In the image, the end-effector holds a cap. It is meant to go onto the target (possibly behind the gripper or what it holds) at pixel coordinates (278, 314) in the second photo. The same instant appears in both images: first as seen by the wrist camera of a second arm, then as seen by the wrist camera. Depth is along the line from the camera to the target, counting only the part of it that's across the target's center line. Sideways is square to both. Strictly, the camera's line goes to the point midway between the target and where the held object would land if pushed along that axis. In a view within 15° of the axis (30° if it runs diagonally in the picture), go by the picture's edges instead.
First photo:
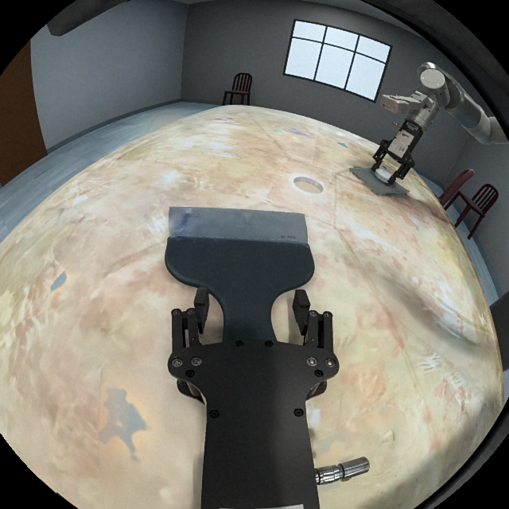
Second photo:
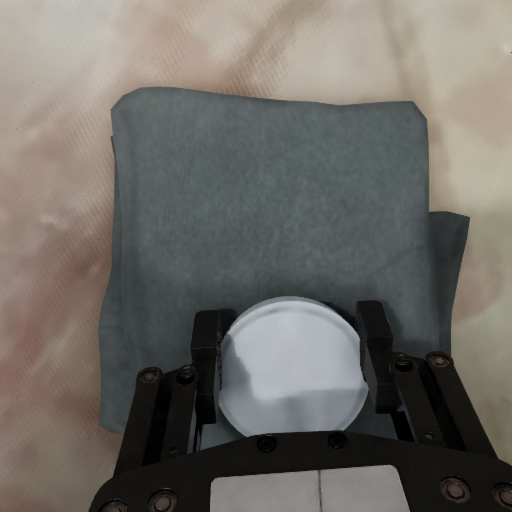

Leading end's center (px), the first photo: (384, 177)
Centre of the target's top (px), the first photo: (380, 179)
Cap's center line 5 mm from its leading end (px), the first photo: (384, 176)
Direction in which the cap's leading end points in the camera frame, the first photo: [-0.08, 0.64, 0.76]
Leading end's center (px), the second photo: (289, 365)
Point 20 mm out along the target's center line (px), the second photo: (281, 337)
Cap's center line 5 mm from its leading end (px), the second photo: (290, 371)
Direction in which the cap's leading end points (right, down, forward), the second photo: [0.00, -0.18, 0.98]
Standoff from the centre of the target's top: 0.0043 m
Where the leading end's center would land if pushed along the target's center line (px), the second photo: (288, 360)
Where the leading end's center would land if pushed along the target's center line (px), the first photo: (383, 179)
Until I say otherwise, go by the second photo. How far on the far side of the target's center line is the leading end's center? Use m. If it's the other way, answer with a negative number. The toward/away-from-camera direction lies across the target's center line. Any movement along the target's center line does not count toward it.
0.0173
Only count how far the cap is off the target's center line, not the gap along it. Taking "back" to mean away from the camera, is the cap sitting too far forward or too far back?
too far back
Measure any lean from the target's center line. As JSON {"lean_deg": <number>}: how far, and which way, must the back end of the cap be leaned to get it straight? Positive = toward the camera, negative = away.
{"lean_deg": -3.4}
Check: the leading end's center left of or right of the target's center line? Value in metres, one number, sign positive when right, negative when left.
0.0013
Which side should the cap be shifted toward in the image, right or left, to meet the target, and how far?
Left, 1.3 mm
